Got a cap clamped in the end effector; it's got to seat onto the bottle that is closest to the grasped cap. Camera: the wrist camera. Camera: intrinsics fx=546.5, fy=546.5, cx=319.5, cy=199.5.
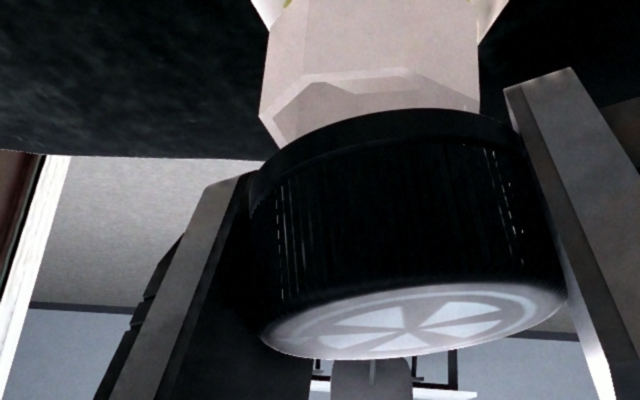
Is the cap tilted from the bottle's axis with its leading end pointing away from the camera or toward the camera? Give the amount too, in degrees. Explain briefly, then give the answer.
If it were straight, the cap would be seen about 67° from end-on
It's seen about 63° from end-on
Its back end leans 67 - 63 = 4° toward the camera, so its leading end points away from the camera
=> 4° away
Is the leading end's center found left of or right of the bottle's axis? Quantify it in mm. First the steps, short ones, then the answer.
Leading end at (387,190), bottle at (370,132)
Gap along the axis ≈ 6.3 mm
Pushed straight on, it lands at (388,142)
Its miss has a component of 18.2 px right
Scale that way ≈ 8.54 px/mm
Offset = 18.2 / 8.54 = 2.1 mm
=> 2.1 mm right
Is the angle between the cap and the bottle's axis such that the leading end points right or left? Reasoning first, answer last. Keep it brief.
Leading end at (387,190)
10 mm back along its center line: (400,272)
If it were straight, that would be at (384,275)
The difference has a component of 15.7 px right
At about 9.37 px/mm, that's 15.7 / 9.37 = 1.7 mm
Its back end leans asin(1.7 / 10) = 10° that way, so its leading end points left
=> Left
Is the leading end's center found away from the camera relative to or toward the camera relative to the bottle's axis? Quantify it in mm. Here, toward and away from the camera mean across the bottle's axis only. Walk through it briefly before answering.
Leading end at (387,190), bottle at (370,132)
Gap along the axis ≈ 6.3 mm
Pushed straight on, it lands at (388,142)
Its miss has a component of 10.0 px away from the camera
Scale that way ≈ 4.12 px/mm
Offset = 10.0 / 4.12 = 2.4 mm
=> 2.4 mm away
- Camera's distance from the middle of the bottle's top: 6.4 cm
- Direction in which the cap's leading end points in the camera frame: [-0.09, -0.89, 0.46]
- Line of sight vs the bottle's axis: 61°
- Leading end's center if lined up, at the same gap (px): (368,181)
